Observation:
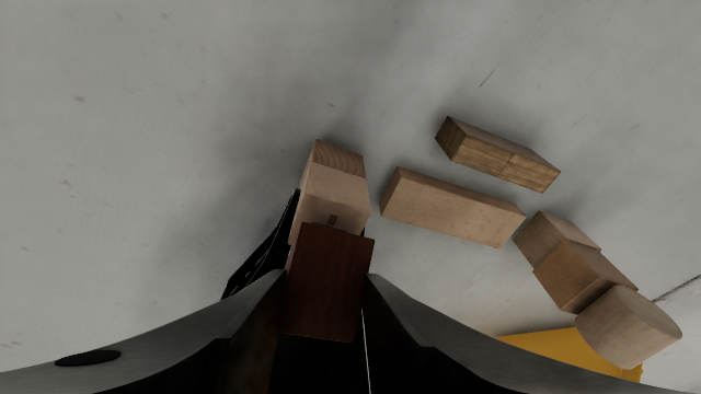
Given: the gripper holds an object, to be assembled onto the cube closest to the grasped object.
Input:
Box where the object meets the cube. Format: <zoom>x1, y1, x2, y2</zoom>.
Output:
<zoom>230, 160, 410, 340</zoom>
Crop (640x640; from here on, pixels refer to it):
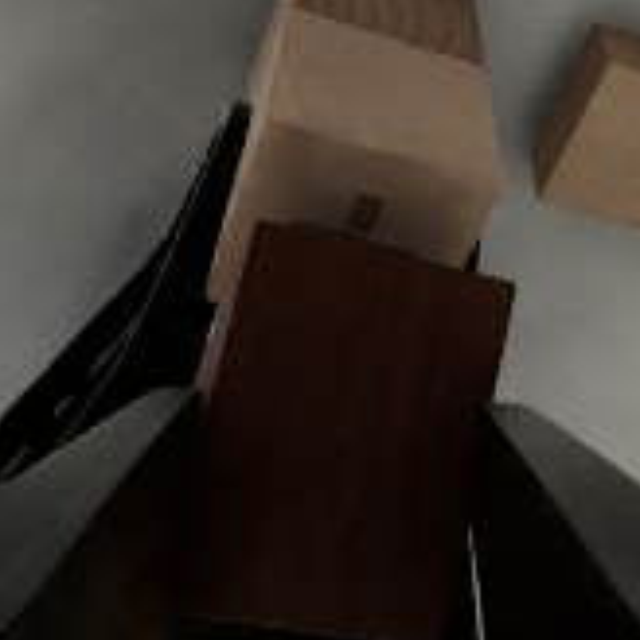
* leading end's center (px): (349, 334)
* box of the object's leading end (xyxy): [190, 214, 517, 433]
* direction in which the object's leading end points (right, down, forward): [-0.06, -0.59, 0.81]
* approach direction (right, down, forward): [-0.04, -0.55, 0.84]
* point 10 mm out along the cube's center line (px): (347, 301)
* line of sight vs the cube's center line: 39°
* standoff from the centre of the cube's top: 15 mm
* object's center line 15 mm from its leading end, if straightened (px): (345, 439)
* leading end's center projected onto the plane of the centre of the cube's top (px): (352, 251)

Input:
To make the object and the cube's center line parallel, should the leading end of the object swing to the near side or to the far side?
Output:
far side

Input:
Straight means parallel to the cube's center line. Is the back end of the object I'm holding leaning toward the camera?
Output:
No.

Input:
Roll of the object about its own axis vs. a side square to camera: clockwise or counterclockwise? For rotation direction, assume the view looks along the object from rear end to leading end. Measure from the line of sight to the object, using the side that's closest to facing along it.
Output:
clockwise

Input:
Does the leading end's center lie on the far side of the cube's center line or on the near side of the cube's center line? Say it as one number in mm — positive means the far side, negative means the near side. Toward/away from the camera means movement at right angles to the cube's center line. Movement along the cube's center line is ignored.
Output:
+1
